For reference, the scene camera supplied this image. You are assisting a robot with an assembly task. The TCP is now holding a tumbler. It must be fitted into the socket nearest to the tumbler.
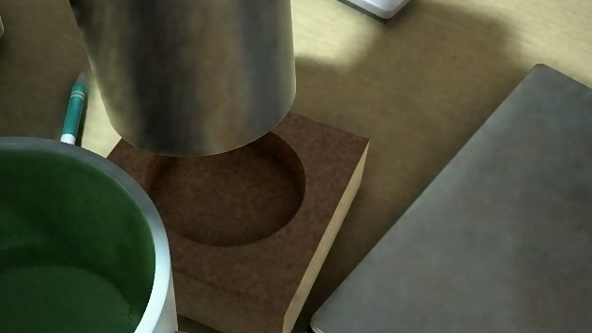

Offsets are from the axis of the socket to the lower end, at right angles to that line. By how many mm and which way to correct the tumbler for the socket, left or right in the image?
9 mm right
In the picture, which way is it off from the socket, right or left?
left
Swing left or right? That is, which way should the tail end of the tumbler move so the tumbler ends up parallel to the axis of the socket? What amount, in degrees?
7° right
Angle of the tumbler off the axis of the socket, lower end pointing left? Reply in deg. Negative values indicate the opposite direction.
-7
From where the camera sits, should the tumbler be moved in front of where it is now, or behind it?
behind
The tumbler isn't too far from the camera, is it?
No, it isn't.
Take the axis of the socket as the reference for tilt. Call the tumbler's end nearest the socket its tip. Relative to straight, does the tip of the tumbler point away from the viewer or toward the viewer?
toward
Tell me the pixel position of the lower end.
(202, 97)
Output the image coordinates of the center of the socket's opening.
(226, 179)
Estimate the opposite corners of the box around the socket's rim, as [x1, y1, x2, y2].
[144, 120, 305, 246]
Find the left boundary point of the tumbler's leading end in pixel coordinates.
(109, 108)
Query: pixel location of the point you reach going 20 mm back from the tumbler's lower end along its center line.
(194, 53)
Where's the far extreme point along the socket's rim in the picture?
(223, 120)
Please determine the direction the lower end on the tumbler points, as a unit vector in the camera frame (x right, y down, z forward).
[0.07, 0.71, 0.70]
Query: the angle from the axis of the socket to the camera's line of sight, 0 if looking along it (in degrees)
39
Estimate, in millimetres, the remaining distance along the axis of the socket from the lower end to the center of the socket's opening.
69 mm
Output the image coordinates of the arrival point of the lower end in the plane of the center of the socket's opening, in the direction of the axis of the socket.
(207, 204)
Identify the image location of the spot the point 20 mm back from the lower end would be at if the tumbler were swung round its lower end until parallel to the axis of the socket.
(201, 58)
